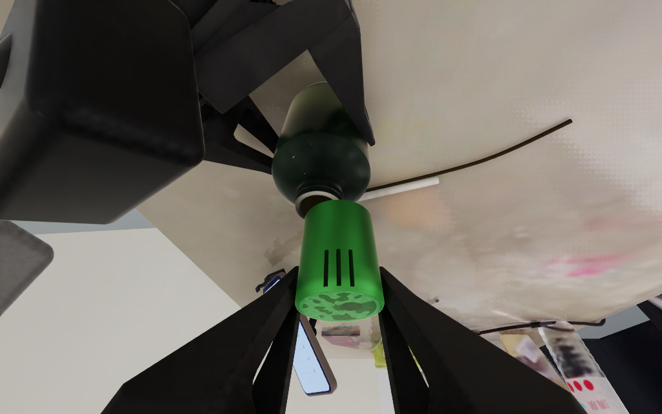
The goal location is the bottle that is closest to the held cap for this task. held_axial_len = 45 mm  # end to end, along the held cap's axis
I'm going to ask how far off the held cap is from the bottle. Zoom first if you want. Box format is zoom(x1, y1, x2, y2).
zoom(250, 120, 430, 300)
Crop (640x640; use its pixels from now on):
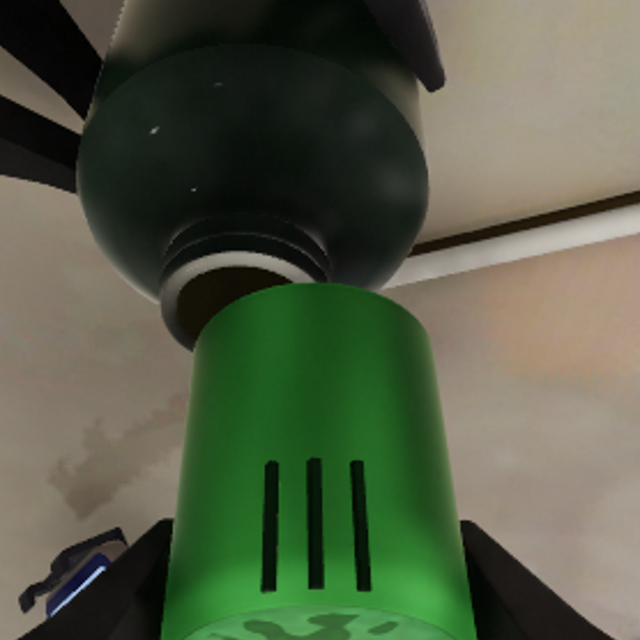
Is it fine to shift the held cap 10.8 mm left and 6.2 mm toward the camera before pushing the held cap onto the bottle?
Yes. It's already straight, so go ahead.
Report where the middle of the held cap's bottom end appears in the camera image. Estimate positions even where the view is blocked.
(313, 365)
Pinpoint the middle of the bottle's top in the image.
(243, 317)
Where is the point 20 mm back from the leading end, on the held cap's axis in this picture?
(314, 478)
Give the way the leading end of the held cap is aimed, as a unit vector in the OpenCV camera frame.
[0.01, -0.72, 0.69]
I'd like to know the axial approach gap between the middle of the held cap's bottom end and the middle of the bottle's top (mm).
3.5
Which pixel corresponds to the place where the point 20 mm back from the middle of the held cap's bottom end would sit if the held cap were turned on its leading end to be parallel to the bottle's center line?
(312, 479)
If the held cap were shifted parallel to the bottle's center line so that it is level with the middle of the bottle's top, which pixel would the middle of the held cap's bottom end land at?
(313, 347)
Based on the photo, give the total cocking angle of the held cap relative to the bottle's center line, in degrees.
1
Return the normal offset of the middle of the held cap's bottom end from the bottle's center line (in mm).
12.5
